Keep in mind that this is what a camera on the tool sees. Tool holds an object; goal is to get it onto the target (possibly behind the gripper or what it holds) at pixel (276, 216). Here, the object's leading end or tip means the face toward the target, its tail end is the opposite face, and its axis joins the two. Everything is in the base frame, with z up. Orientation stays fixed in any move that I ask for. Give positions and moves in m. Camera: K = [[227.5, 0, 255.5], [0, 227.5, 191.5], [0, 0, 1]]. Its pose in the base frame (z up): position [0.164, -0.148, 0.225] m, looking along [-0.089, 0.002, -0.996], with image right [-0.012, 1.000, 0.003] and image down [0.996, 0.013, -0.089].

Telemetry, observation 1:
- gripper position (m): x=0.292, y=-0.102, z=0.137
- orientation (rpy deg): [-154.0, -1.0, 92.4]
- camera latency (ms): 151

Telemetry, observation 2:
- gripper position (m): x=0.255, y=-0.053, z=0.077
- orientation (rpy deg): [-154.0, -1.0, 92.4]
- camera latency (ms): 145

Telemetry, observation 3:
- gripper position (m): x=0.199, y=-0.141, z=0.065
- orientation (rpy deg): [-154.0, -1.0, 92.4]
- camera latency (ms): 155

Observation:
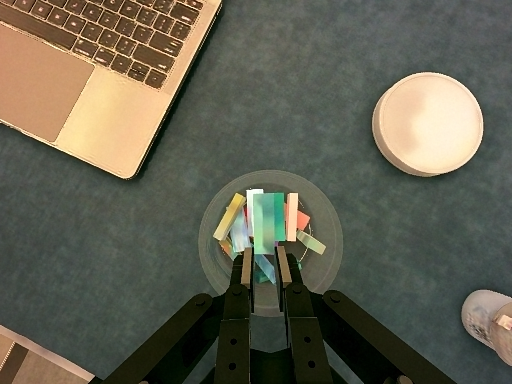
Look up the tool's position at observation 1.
x=0.292, y=-0.102, z=0.137
